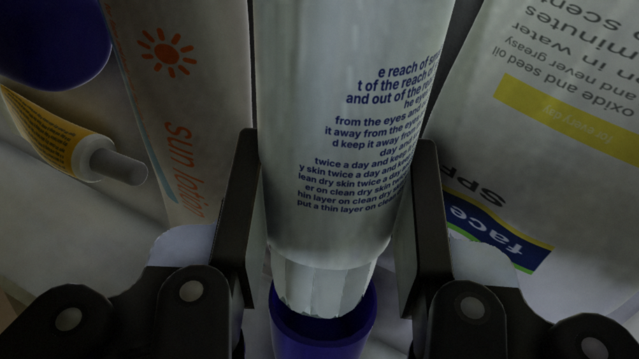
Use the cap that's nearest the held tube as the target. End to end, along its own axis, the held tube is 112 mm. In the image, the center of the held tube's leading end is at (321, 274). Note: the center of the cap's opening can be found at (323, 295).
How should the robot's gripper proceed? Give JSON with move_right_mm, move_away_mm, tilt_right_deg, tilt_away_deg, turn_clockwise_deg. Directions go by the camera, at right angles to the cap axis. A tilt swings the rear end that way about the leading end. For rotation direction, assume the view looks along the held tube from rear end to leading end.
{"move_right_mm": 1.7, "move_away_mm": -1.8, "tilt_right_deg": 1, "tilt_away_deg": 6, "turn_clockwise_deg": 0}
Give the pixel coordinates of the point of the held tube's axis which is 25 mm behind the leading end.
(327, 223)
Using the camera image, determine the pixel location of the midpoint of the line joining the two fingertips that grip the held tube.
(335, 158)
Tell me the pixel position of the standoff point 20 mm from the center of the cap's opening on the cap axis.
(329, 253)
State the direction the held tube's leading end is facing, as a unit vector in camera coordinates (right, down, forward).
[-0.07, 0.71, 0.70]
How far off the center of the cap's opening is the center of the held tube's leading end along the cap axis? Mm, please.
8 mm
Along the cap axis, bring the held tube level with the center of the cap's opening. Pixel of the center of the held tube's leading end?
(319, 289)
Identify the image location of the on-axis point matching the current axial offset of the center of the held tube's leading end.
(325, 279)
